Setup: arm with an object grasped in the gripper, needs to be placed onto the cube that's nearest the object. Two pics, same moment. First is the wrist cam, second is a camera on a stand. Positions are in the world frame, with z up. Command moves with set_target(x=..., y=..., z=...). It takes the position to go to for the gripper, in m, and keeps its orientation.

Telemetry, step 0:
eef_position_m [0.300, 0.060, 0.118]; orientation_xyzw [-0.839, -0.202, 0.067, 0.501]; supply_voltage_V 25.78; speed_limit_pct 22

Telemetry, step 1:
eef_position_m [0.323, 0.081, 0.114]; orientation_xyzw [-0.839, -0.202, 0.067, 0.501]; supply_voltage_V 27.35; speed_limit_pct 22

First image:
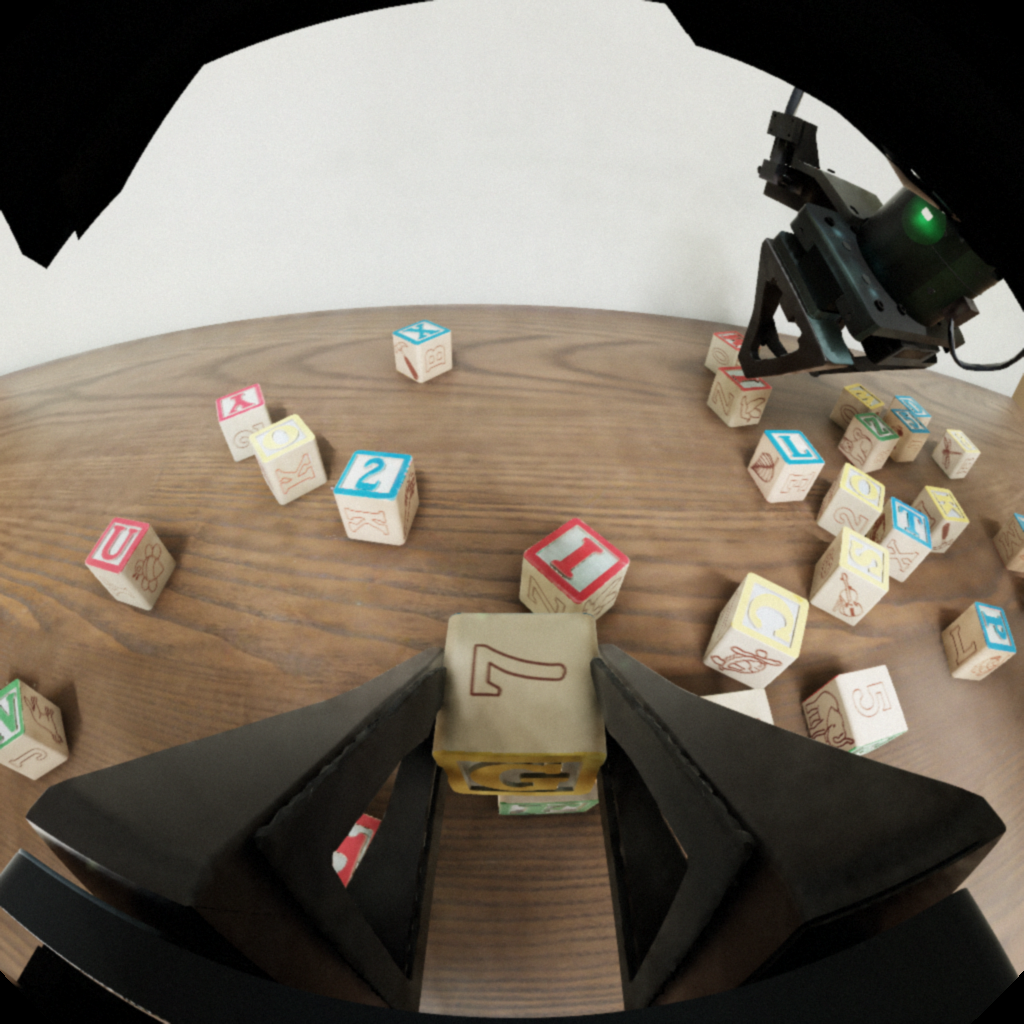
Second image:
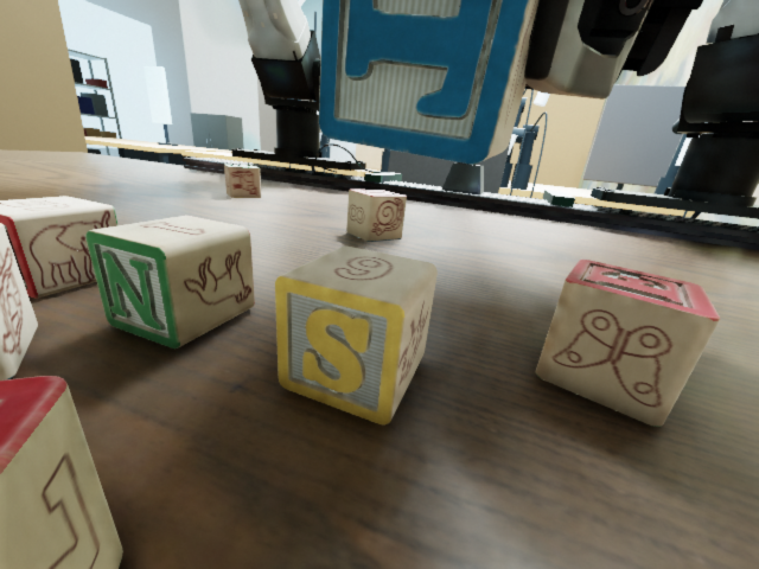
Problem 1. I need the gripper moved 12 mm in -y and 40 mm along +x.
set_target(x=0.363, y=0.069, z=0.114)
